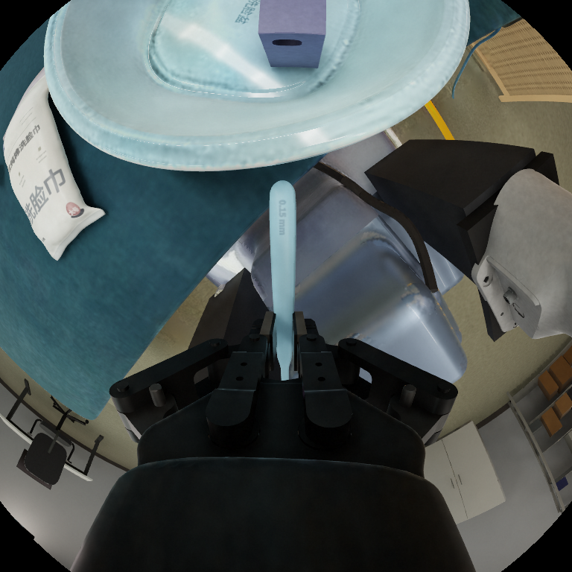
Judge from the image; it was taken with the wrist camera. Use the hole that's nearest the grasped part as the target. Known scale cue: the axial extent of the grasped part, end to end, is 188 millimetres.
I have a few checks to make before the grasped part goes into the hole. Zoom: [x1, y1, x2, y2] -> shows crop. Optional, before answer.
[150, 0, 450, 300]
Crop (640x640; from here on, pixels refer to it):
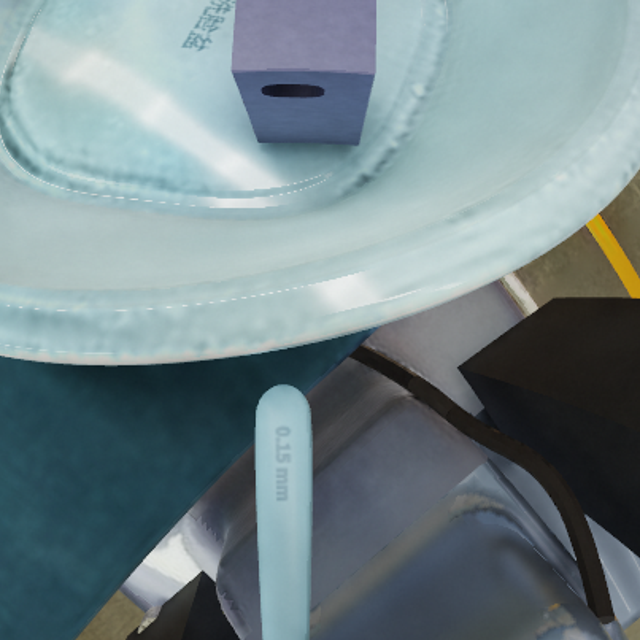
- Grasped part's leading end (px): (283, 384)
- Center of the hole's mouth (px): (293, 91)
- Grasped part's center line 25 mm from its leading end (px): (282, 475)
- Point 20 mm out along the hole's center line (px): (290, 152)
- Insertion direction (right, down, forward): [0.03, -0.86, -0.51]
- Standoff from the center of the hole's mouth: 86 mm
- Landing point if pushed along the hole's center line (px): (294, 88)
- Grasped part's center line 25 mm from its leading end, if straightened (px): (281, 472)
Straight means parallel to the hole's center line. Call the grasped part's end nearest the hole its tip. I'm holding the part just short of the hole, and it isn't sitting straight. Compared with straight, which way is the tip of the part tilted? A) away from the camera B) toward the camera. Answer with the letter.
A
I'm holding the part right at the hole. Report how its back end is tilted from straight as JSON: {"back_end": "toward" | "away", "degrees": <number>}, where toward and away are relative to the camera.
{"back_end": "toward", "degrees": 14}
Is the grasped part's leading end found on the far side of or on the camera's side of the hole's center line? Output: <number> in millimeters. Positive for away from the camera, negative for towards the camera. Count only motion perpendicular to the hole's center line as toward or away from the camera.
-2
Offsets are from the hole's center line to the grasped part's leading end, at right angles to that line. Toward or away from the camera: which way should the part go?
Away from the camera
